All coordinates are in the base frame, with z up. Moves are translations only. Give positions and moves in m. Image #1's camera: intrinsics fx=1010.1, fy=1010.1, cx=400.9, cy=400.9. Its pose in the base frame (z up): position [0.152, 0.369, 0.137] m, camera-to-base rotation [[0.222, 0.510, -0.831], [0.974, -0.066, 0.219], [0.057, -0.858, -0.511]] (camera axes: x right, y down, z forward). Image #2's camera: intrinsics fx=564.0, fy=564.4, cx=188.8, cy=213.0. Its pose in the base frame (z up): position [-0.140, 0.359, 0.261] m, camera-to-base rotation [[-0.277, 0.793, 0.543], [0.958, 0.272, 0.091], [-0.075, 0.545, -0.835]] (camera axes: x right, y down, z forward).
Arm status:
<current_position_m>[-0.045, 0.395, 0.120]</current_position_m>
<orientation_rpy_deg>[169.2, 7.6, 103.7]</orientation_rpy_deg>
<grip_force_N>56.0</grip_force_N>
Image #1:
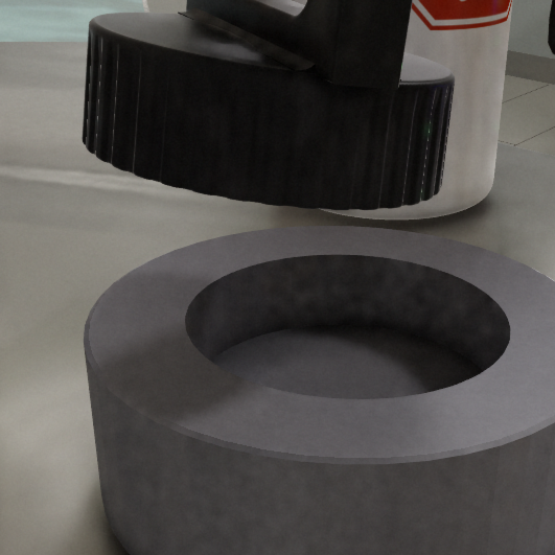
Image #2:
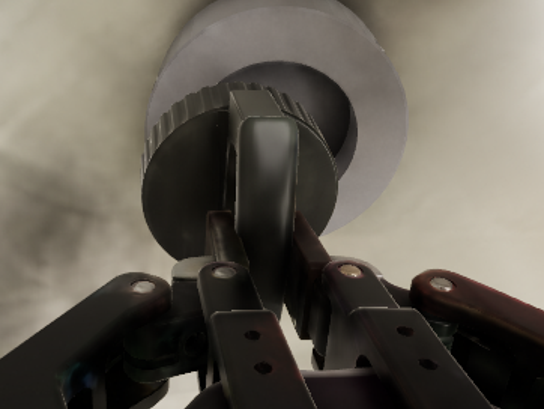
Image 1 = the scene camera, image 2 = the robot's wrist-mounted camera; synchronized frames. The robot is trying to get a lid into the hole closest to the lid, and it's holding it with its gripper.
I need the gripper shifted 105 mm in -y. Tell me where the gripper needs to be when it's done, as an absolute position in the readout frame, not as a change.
[-0.045, 0.290, 0.120]
